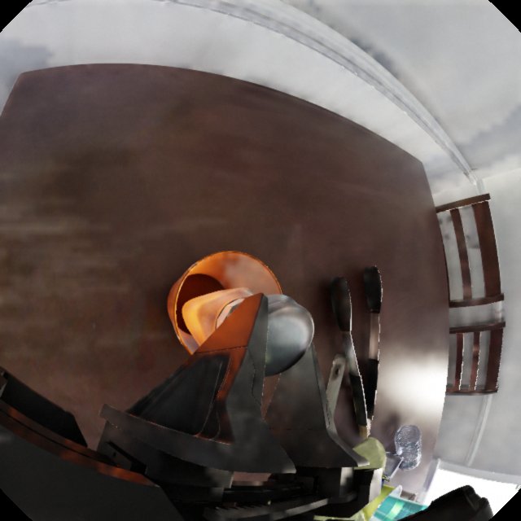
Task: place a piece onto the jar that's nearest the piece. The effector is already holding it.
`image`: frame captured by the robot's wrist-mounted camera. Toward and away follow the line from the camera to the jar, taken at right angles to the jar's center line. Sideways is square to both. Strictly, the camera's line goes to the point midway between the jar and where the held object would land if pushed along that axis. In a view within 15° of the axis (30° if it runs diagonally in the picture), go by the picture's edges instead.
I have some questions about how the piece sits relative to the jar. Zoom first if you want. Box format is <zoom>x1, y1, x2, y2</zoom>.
<zoom>170, 240, 320, 390</zoom>
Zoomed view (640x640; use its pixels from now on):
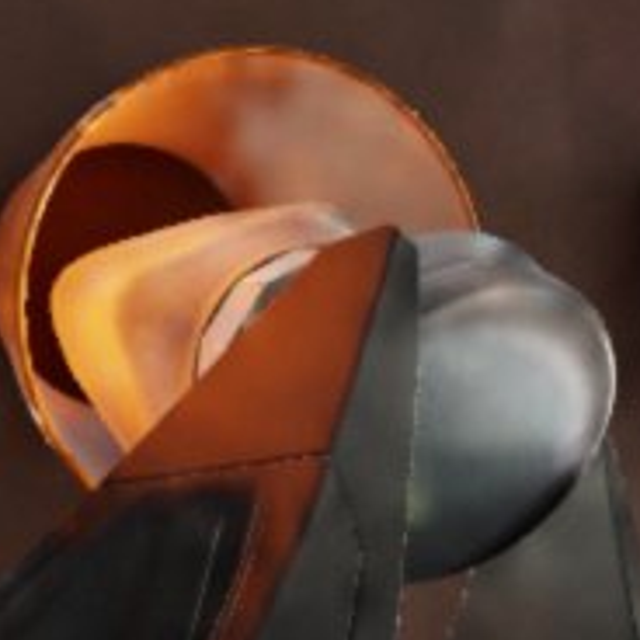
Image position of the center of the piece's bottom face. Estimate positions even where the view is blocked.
(416, 389)
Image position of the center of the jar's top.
(350, 387)
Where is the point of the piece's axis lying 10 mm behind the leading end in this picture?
(458, 432)
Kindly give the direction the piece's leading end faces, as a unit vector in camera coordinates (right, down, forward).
[-0.45, -0.26, 0.85]
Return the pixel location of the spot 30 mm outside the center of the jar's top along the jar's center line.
(488, 425)
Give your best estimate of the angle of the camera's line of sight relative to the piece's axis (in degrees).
43°
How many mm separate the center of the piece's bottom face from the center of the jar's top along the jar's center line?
10.4 mm
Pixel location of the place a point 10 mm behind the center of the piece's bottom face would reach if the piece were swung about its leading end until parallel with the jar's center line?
(463, 400)
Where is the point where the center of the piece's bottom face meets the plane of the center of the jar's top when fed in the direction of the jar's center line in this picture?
(374, 378)
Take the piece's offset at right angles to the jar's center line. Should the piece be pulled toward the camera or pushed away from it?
pulled
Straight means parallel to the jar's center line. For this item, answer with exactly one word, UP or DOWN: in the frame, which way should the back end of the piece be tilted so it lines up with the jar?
UP
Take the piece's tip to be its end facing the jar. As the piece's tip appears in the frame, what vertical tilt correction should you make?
Tip tilted down
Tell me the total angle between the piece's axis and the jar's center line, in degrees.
22°
